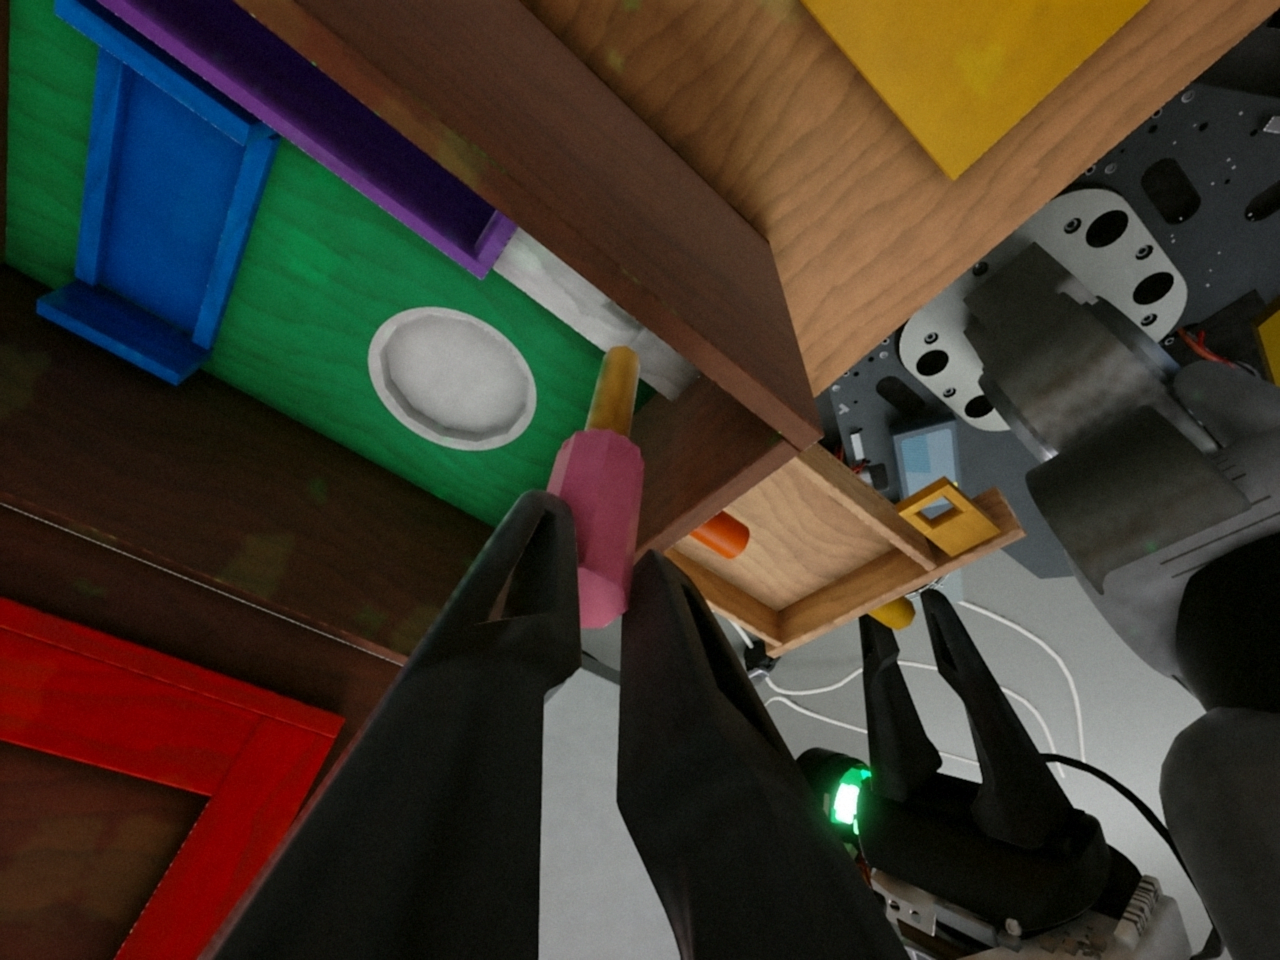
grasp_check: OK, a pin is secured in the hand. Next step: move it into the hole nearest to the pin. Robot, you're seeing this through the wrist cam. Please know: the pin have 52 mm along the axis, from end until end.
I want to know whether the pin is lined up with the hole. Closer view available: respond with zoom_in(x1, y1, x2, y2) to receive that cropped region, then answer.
zoom_in(450, 200, 750, 500)
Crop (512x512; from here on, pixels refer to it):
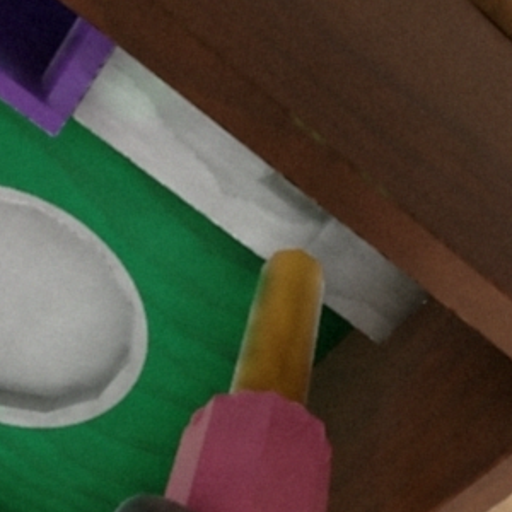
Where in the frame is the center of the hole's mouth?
(315, 175)
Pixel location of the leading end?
(296, 261)
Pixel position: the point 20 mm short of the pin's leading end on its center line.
(272, 377)
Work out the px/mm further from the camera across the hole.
8.7
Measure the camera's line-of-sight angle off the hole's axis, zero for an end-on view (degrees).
25
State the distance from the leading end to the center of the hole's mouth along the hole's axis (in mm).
12.7
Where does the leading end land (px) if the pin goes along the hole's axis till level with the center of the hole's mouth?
(306, 203)
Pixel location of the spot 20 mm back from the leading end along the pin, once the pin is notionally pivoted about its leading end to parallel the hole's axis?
(275, 378)
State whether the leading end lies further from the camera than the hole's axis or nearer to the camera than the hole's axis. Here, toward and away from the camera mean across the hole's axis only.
Further
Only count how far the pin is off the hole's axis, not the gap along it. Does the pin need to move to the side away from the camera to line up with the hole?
No
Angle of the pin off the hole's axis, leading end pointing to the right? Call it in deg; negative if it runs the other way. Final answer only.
1
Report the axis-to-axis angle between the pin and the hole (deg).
1
